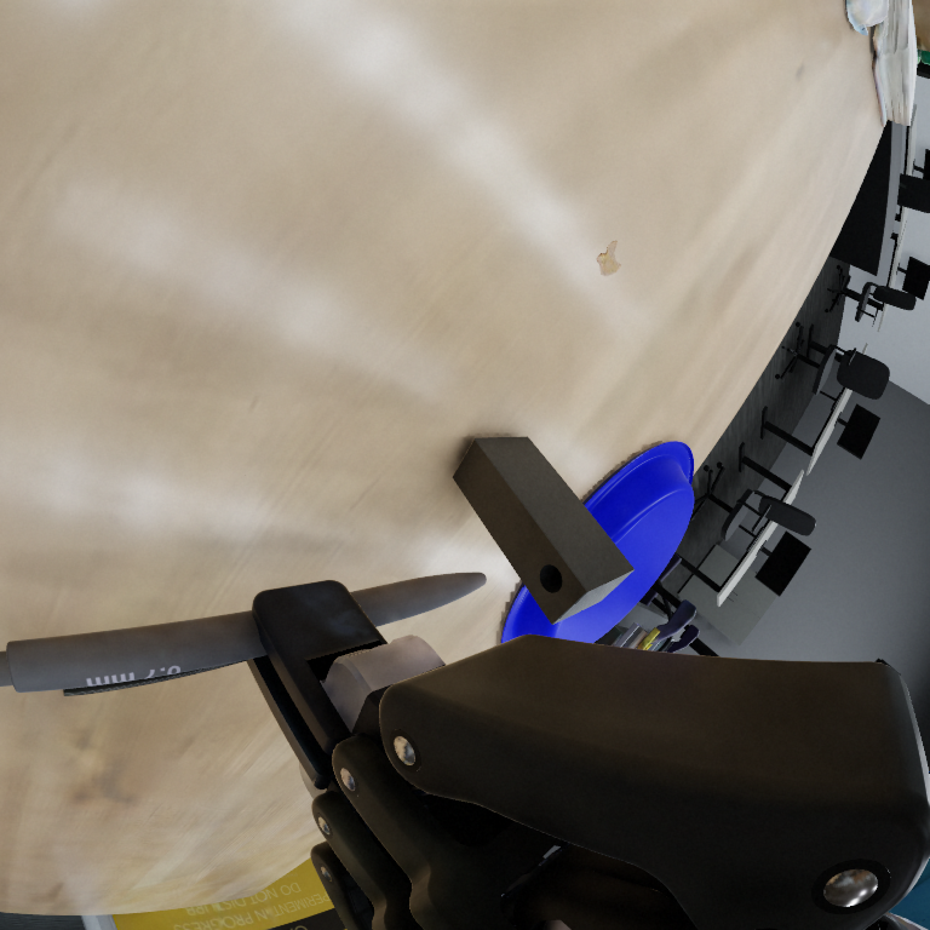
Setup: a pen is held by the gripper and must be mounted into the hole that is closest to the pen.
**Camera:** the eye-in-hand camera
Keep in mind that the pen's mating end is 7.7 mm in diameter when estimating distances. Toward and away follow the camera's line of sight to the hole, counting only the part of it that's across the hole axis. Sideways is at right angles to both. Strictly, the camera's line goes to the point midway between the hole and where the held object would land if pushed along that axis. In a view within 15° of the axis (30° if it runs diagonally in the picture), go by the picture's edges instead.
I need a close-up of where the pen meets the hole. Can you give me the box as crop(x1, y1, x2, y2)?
crop(380, 470, 620, 710)
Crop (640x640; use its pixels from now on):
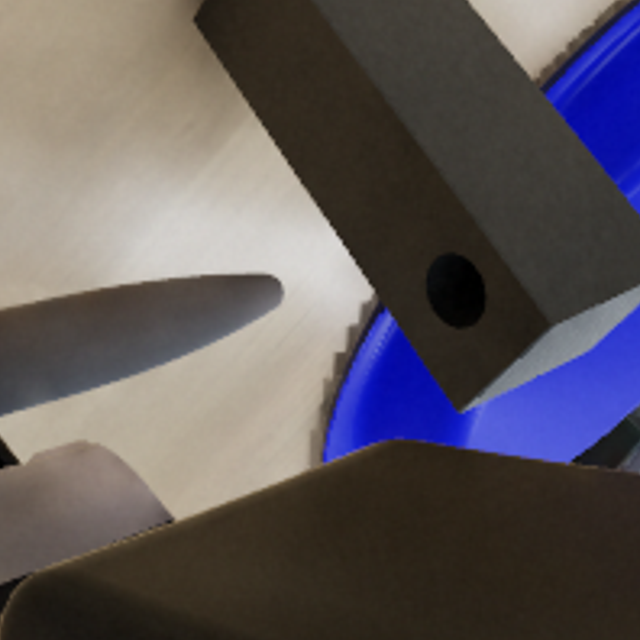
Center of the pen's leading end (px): (273, 290)
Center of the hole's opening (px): (455, 291)
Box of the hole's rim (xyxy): [425, 253, 486, 328]
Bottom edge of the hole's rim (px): (467, 327)
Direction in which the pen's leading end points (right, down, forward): [0.66, 0.00, 0.76]
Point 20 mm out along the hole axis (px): (345, 330)
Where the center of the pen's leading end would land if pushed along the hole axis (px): (398, 252)
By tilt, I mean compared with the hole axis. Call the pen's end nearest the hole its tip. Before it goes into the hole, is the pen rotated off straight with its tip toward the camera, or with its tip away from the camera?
It's rotated with its tip away from the camera.
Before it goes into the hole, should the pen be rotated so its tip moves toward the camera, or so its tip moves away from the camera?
It should be rotated so its tip moves toward the camera.
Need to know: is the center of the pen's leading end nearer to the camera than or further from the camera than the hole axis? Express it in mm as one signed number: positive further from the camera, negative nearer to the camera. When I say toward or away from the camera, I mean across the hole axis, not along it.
7.4
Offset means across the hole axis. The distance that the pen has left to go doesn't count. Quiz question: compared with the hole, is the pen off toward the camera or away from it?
Away from it
